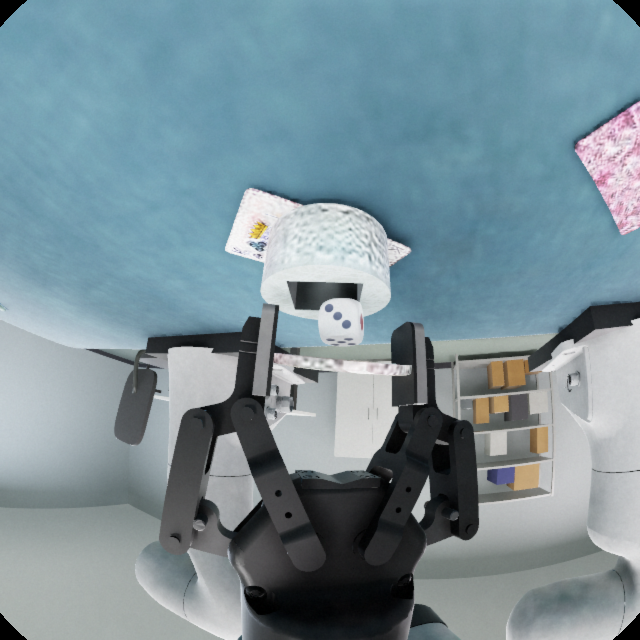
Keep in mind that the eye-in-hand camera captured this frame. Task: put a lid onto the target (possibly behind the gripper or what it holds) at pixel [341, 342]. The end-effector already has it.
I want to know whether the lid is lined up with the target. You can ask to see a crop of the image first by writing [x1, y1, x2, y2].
[210, 210, 460, 460]
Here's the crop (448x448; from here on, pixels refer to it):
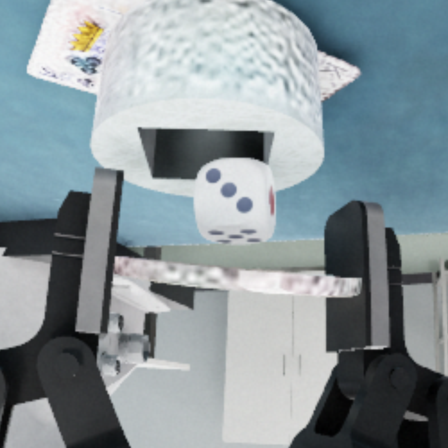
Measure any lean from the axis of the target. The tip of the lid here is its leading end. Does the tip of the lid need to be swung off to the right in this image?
No.
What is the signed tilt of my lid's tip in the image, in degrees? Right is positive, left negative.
3.6°
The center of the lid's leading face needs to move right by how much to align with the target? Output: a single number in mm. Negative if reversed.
-0.3
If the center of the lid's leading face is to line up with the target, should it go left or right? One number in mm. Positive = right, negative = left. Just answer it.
-0.3
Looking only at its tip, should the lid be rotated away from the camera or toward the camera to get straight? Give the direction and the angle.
Away from the camera, 12.9°
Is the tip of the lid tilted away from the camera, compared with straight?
No
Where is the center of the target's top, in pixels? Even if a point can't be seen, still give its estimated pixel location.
(235, 236)
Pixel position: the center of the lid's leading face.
(236, 268)
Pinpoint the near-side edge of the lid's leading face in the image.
(233, 269)
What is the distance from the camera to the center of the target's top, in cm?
12.9 cm
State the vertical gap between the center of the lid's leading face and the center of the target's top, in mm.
7.6 mm
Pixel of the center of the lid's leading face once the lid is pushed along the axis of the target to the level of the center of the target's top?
(237, 237)
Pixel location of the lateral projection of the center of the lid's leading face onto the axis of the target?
(234, 267)
